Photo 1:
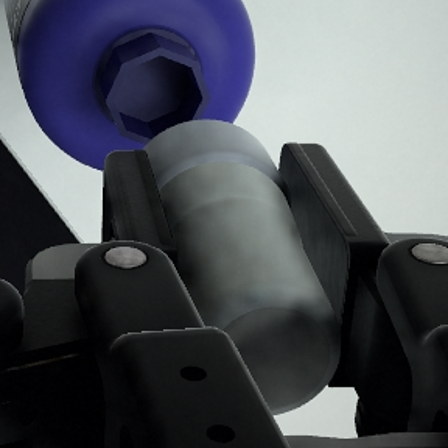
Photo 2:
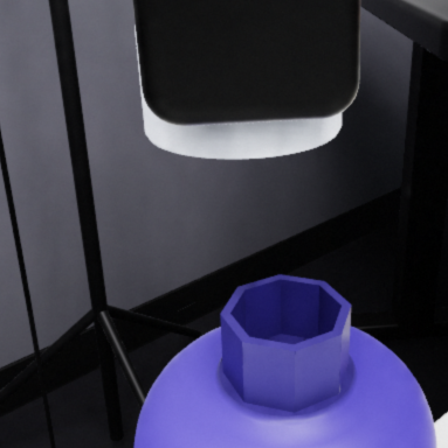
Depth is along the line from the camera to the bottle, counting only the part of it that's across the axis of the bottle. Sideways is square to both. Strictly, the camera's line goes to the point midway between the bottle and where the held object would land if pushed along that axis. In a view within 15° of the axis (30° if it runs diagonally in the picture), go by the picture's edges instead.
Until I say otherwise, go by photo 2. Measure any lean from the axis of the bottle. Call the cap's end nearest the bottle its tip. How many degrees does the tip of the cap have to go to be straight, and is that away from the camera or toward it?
3°, away from the camera
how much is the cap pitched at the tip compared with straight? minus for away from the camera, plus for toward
+3°
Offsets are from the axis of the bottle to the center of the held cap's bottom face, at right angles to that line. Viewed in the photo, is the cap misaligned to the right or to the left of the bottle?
Left
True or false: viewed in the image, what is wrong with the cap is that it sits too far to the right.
False
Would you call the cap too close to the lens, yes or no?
Yes
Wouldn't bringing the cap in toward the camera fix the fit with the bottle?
No
